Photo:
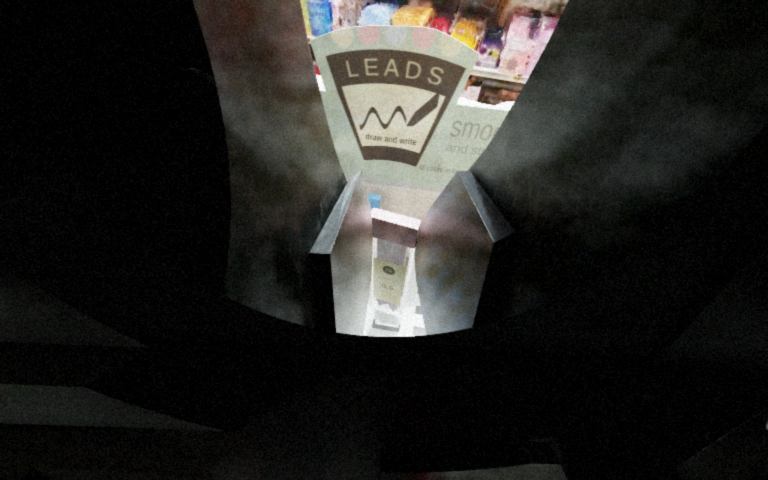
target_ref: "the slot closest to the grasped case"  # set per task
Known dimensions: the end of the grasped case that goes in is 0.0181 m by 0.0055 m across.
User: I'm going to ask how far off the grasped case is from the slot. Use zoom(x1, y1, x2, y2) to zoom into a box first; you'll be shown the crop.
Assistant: zoom(310, 230, 430, 350)
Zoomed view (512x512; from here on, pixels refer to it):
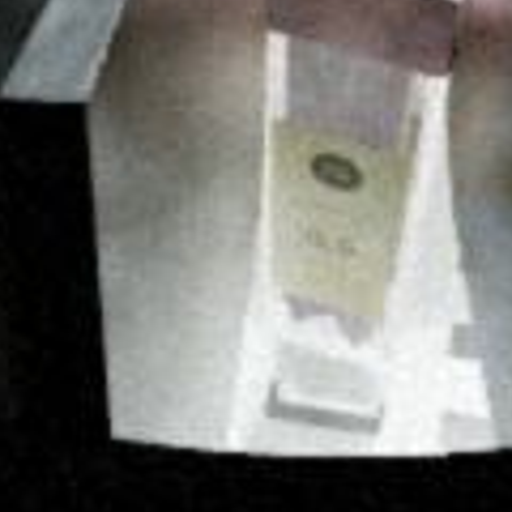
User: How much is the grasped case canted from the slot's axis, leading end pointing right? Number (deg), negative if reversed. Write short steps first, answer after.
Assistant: Leading end at (327, 337)
50 mm back along its center line: (347, 115)
If it were straight, that would be at (341, 139)
The difference has a component of 4.5 px right
At about 10.38 px/mm, that's 4.5 / 10.38 = 0.4 mm
Its top leans asin(0.4 / 50) = 0° that way
Answer: 0
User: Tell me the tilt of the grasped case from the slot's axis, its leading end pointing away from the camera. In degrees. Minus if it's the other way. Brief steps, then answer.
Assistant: If it were straight, the grasped case would be seen about 22° from end-on
It's seen about 25° from end-on
Its top leans 25 - 22 = 3° farther from the camera, so its leading end points closer to the camera
Answer: -3
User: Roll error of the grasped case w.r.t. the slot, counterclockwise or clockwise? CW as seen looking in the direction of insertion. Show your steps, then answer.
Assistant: Across its leading end, its midline runs from (262, 315) to (393, 359)
Matched to the slot, that would run from (259, 325) to (396, 349)
So it's rolled about 9° clockwise
Answer: clockwise
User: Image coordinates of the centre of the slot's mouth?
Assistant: (324, 408)
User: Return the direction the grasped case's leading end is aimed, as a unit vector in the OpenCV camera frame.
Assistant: [-0.03, 0.63, 0.78]
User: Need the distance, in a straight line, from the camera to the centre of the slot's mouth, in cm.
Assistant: 18.2 cm
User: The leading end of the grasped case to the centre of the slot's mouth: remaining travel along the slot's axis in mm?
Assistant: 27.6 mm
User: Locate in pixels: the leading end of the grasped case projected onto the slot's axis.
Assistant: (329, 338)
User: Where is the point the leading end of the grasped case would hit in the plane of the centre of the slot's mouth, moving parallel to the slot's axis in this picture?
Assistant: (322, 406)
